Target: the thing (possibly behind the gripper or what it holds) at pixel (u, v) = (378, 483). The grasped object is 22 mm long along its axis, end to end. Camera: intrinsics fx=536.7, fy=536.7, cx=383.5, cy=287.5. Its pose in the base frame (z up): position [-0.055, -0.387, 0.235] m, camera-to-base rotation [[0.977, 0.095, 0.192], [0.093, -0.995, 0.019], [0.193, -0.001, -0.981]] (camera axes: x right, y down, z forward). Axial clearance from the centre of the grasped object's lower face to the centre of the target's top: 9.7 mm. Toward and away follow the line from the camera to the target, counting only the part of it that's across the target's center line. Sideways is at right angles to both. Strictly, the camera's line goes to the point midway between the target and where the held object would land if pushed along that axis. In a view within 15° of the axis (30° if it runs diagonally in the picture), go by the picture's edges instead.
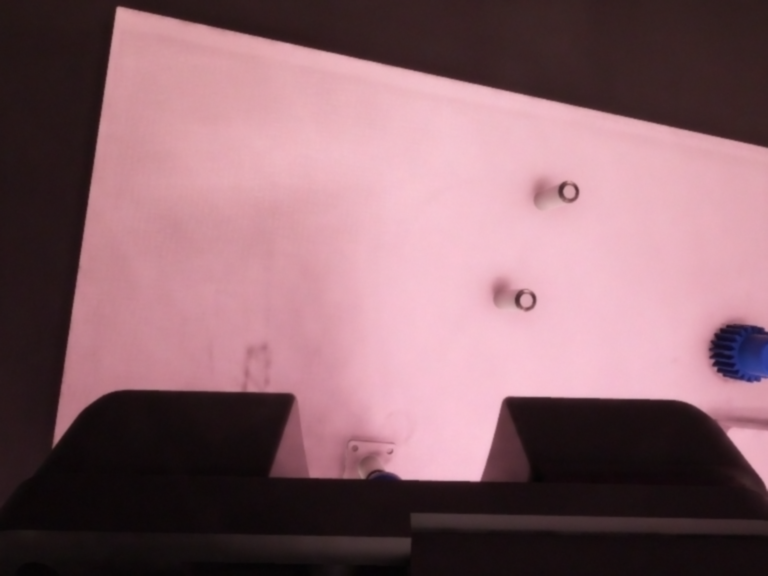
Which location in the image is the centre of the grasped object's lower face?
x=384, y=495
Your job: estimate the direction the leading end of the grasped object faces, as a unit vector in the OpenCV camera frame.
[0.00, 0.06, 1.00]
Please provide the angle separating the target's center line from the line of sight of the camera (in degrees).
22°
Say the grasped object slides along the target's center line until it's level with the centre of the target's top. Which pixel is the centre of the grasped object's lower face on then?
x=378, y=483
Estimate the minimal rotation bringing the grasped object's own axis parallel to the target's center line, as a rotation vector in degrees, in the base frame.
[2, 11, 0]
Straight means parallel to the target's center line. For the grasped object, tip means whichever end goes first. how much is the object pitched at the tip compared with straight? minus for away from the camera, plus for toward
-8°
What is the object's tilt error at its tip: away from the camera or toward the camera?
The tip is off by 8° away from the camera.
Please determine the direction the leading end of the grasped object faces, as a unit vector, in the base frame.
[0.19, -0.04, -0.98]
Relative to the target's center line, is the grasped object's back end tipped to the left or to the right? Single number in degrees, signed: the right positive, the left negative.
-8
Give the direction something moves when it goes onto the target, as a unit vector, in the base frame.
[0.00, 0.00, -1.00]
